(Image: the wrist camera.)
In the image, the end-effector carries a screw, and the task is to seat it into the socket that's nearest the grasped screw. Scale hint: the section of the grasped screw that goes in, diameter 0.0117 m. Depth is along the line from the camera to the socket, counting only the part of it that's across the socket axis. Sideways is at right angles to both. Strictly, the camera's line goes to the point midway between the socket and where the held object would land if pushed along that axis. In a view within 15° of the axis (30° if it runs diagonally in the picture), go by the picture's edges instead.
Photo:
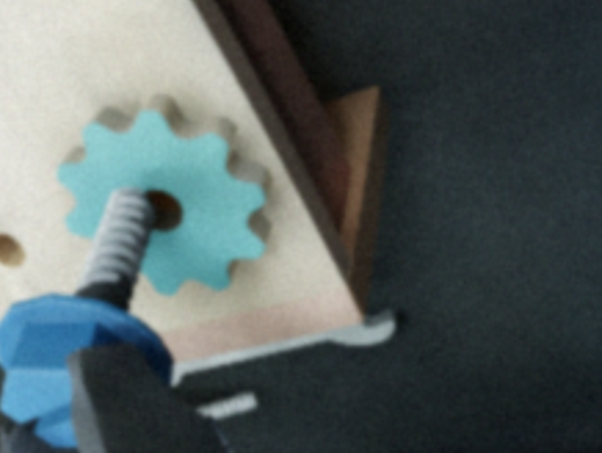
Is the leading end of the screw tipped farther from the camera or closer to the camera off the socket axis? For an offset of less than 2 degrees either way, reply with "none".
none
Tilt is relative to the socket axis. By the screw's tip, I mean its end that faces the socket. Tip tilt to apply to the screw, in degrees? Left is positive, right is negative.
-7.8°
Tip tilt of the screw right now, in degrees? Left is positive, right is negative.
+7.8°
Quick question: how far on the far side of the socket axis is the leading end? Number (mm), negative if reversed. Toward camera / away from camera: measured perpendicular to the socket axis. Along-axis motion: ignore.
-1.4
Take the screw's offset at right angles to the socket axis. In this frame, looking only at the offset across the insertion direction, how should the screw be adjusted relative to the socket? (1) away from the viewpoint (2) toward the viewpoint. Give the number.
1
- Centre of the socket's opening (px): (158, 211)
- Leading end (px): (131, 203)
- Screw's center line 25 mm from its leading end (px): (105, 279)
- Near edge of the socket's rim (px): (169, 193)
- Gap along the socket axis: 4.3 mm
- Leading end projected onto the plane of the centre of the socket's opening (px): (137, 193)
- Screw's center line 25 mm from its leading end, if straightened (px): (91, 271)
